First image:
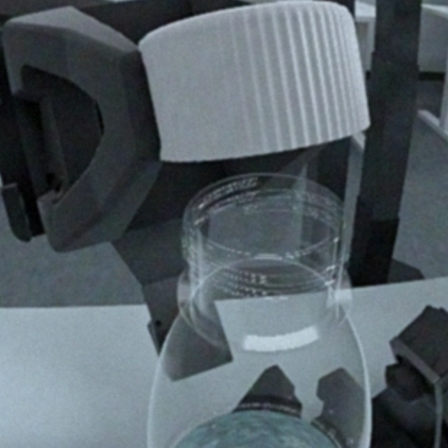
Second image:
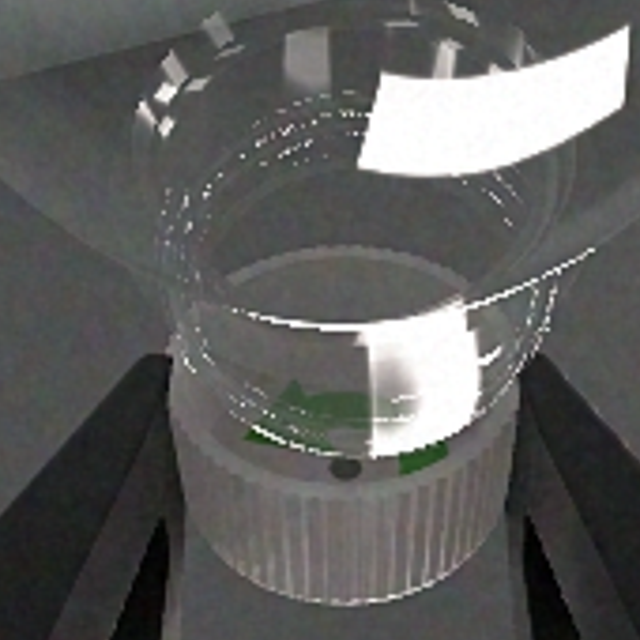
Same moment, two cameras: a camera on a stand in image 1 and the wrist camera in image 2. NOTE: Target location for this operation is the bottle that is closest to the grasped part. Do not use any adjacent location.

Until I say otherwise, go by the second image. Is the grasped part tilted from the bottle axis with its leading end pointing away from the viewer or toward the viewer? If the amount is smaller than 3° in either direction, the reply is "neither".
Away
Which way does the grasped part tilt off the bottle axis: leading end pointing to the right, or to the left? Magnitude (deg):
Right, 2°
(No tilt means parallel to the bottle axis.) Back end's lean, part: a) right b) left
b
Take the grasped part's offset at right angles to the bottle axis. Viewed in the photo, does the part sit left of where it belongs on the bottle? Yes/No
Yes
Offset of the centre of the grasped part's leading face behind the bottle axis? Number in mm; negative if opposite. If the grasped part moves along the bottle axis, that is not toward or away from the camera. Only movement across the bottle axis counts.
1.6
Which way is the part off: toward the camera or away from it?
Away from the camera, 1.6 mm.
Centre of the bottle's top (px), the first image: (266, 209)
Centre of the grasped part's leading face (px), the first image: (262, 136)
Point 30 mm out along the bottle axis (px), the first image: (265, 24)
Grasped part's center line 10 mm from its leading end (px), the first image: (250, 68)
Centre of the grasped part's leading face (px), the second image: (343, 360)
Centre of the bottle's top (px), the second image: (358, 296)
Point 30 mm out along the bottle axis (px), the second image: (364, 447)
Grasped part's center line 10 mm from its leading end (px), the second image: (344, 434)
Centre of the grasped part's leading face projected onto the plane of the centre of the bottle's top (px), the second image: (338, 279)
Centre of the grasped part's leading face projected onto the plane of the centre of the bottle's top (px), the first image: (262, 216)
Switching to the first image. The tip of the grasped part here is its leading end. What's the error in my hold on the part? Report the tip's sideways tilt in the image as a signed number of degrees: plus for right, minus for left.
9°
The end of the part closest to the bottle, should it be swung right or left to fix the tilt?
It should be swung left.
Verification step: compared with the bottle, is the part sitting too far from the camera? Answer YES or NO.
NO
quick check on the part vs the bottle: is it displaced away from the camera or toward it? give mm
toward the camera, 2.1 mm
